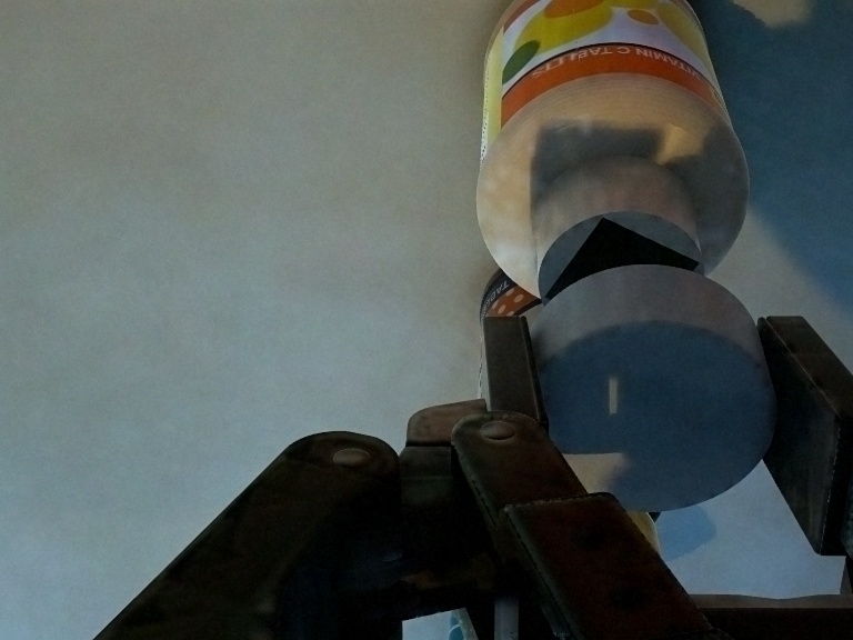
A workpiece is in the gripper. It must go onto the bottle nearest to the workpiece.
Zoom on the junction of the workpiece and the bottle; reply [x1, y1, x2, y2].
[410, 100, 800, 490]
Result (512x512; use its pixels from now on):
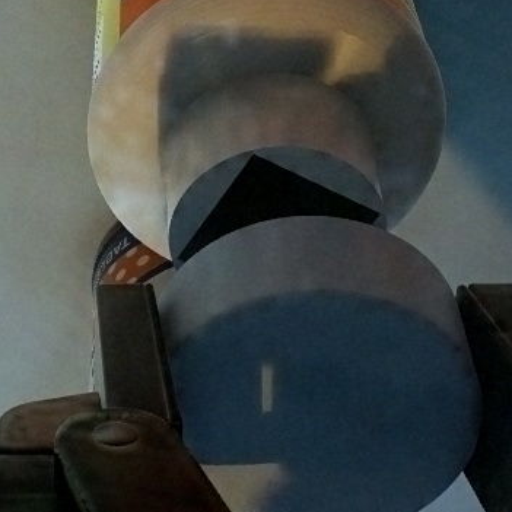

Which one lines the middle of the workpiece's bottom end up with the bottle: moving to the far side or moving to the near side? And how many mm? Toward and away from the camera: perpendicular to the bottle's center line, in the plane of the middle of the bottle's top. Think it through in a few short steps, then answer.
Leading end at [302, 346], bottle at [276, 237]
Gap along the axis ≈ 25.8 mm
Pushed straight on, it lands at [286, 226]
Its miss has a component of 9.5 px to the near side
Scale that way ≈ 5.57 px/mm
Offset = 9.5 / 5.57 = 1.7 mm
Final answer: far side, 1.7 mm

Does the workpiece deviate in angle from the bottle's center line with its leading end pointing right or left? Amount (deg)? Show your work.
Leading end at [302, 346]
10 mm back along its center line: [307, 396]
If it were straight, that would be at [309, 400]
The difference has a component of 1.7 px left
At about 8.35 px/mm, that's 1.7 / 8.35 = 0.2 mm
Its rear end leans asin(0.2 / 10) = 1° that way, so its leading end points right
Final answer: right, 1°

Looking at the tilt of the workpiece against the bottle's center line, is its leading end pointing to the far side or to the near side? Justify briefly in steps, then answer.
Leading end at [302, 346]
10 mm back along its center line: [307, 396]
If it were straight, that would be at [309, 400]
The difference has a component of 4.3 px to the near side
At about 5.91 px/mm, that's 4.3 / 5.91 = 0.7 mm
Its rear end leans asin(0.7 / 10) = 4° that way, so its leading end points to the far side
Final answer: far side

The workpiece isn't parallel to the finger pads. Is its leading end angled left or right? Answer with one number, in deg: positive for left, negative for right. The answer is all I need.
-6

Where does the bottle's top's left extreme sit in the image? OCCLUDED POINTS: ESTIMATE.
[168, 251]

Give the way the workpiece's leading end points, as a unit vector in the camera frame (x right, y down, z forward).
[0.10, -0.58, 0.81]

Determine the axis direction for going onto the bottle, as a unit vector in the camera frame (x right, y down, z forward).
[0.07, -0.63, 0.77]

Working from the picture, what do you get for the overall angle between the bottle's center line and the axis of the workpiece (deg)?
4°
